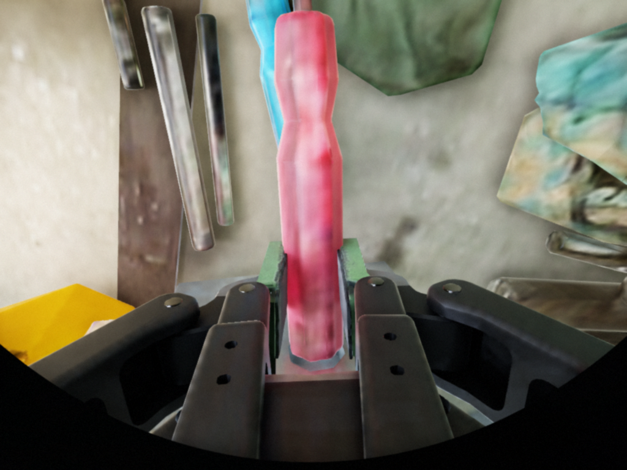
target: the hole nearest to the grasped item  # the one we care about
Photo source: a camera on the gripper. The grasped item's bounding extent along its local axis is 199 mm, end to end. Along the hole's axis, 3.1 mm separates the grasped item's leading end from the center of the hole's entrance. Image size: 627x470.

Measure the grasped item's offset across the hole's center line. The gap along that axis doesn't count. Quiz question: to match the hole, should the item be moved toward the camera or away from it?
Away from it

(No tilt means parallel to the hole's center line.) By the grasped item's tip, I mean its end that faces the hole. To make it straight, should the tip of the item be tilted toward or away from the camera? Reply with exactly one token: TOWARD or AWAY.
AWAY

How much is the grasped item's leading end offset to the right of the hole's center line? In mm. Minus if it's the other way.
+0.1

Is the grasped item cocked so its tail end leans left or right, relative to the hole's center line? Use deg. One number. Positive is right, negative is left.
-1
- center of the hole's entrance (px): (316, 349)
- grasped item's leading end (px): (316, 346)
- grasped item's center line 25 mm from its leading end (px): (313, 295)
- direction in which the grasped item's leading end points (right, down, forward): [0.04, 0.94, 0.33]
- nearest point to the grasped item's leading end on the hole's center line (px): (316, 344)
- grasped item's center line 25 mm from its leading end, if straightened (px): (315, 297)
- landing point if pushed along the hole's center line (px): (316, 352)
